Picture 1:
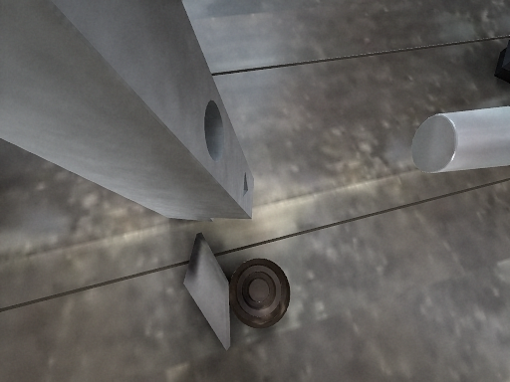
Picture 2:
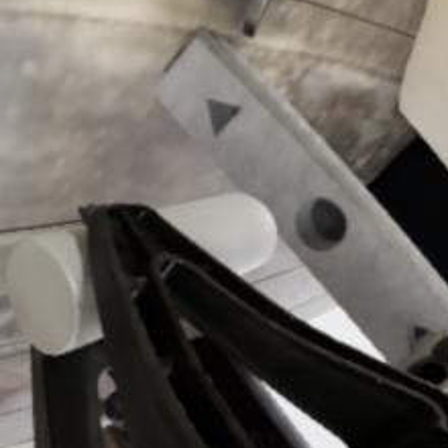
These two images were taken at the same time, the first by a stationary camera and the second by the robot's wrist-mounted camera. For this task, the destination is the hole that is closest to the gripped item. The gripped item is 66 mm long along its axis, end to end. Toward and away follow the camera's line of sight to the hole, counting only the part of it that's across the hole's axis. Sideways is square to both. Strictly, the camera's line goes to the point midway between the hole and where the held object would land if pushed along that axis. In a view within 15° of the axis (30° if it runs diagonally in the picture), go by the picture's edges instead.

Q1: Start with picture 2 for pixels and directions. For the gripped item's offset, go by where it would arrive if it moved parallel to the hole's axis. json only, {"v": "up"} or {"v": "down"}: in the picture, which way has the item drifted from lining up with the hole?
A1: {"v": "up"}

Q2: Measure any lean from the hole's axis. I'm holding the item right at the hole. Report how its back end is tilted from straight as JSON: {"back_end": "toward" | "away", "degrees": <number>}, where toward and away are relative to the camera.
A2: {"back_end": "away", "degrees": 6}
